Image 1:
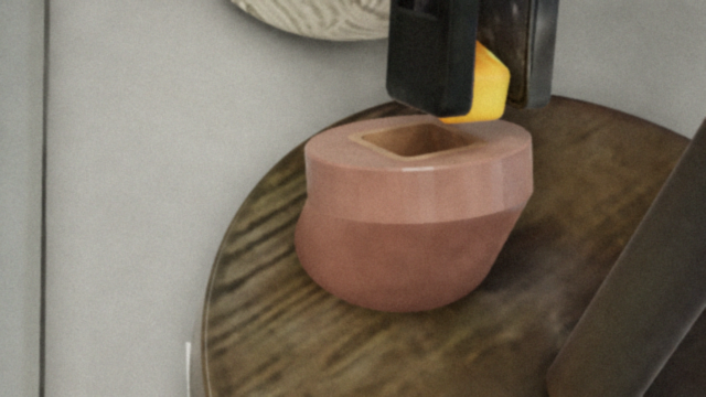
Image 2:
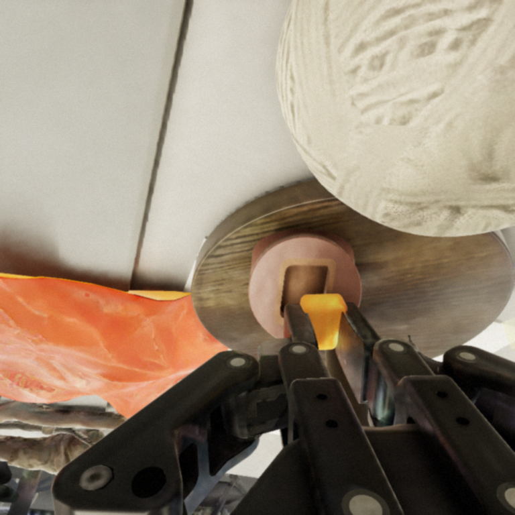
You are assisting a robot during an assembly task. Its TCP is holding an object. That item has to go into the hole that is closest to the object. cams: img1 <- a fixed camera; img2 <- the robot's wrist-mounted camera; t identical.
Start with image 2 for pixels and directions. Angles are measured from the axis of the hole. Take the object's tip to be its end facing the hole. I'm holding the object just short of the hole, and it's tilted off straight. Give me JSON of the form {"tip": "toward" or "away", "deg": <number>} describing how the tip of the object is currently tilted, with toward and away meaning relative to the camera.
{"tip": "toward", "deg": 18}
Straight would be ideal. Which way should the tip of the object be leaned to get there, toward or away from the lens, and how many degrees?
Away from the lens, 18°
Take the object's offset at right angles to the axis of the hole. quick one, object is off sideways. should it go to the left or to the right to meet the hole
to the left
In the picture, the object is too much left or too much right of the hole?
Too much right
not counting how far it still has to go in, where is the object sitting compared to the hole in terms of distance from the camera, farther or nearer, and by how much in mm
farther, 7.3 mm
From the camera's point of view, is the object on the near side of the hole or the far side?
The far side.
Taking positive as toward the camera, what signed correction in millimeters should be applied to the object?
+7.3 mm
